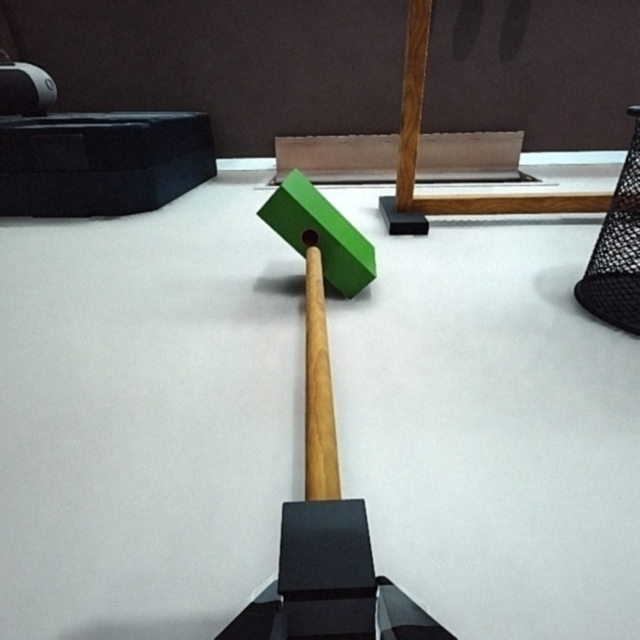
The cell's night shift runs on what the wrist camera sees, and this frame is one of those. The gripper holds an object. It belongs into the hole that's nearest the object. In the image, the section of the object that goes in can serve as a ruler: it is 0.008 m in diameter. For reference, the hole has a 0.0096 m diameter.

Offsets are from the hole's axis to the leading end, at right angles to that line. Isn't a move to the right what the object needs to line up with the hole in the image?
No
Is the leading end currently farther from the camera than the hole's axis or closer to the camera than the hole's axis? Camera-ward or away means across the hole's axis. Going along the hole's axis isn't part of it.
Farther
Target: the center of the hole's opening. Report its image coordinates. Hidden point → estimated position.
(310, 237)
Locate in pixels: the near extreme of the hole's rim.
(312, 229)
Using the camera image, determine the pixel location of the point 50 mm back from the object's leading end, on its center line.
(314, 293)
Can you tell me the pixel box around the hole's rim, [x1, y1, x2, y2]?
[301, 229, 318, 245]
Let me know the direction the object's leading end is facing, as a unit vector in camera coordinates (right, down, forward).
[-0.03, -0.51, 0.86]
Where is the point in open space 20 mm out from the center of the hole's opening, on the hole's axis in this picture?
(305, 250)
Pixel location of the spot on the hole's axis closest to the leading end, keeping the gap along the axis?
(308, 241)
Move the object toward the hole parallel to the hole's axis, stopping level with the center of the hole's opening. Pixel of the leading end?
(314, 248)
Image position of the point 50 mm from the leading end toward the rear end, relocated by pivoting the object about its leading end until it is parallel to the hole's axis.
(300, 293)
